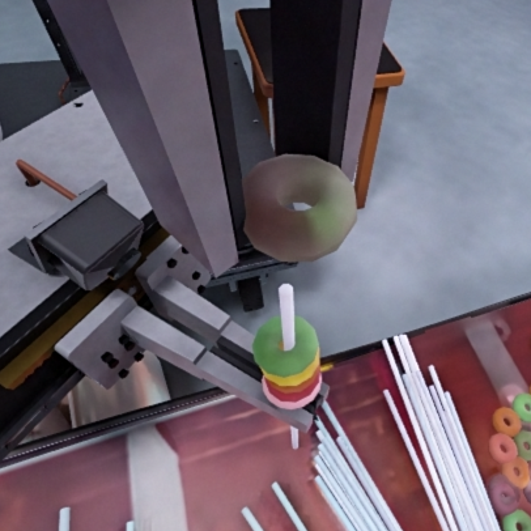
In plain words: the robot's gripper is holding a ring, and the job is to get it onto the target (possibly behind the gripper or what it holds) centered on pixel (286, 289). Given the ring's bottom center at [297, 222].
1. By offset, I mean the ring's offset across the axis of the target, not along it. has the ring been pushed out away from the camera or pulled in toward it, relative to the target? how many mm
pulled in toward the camera, 4.8 mm
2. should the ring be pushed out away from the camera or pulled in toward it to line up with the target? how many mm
pushed out away from the camera, 4.8 mm
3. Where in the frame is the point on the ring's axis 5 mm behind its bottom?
[298, 201]
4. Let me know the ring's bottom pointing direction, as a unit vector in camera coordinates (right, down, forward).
[-0.14, 0.59, 0.80]
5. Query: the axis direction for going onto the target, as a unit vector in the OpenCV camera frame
[-0.13, 0.58, 0.80]
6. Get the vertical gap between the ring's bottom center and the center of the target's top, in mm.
29.1 mm
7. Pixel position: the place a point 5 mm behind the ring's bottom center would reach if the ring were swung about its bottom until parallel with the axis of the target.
[297, 201]
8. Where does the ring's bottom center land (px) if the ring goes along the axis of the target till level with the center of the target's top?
[296, 308]
